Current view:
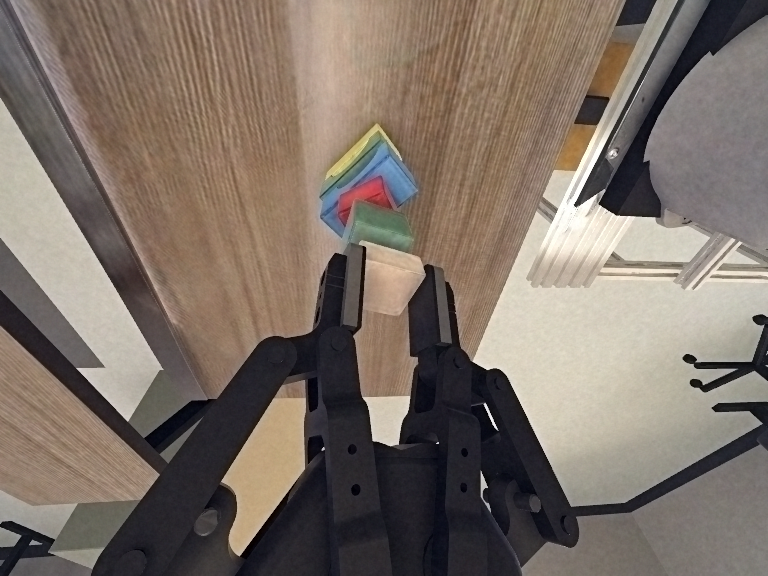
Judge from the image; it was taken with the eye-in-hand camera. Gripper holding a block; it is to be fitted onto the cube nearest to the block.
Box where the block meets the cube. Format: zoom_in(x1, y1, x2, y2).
zoom_in(290, 180, 440, 330)
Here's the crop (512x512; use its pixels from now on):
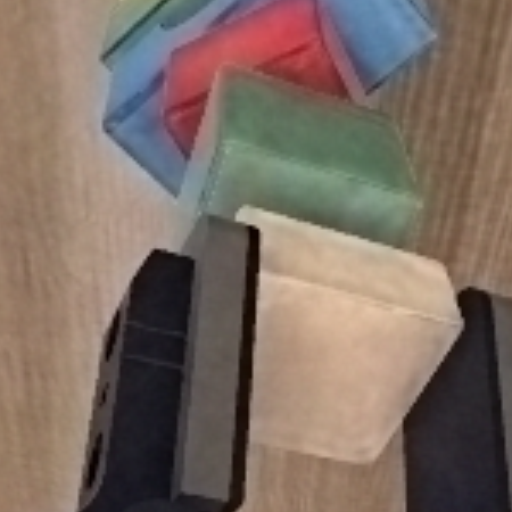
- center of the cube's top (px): (292, 258)
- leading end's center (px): (304, 309)
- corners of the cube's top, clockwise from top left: (219, 138), (429, 199), (354, 359), (163, 313)
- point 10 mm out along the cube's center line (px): (296, 297)
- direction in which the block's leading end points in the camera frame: [-0.12, -0.68, 0.72]
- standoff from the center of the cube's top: 5.1 mm
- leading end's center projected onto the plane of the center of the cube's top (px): (301, 289)
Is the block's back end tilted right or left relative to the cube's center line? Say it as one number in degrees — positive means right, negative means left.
2.2
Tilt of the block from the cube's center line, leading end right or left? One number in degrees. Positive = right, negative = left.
-2.2
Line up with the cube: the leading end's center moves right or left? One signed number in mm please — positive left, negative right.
0.9
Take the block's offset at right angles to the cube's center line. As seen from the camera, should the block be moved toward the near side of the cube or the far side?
near
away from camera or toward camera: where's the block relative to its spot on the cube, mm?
away from camera, 5.6 mm
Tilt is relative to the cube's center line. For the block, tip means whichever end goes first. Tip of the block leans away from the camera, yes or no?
No
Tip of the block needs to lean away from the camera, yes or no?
Yes
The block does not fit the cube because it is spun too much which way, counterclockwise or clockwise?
clockwise
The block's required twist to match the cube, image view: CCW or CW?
CCW
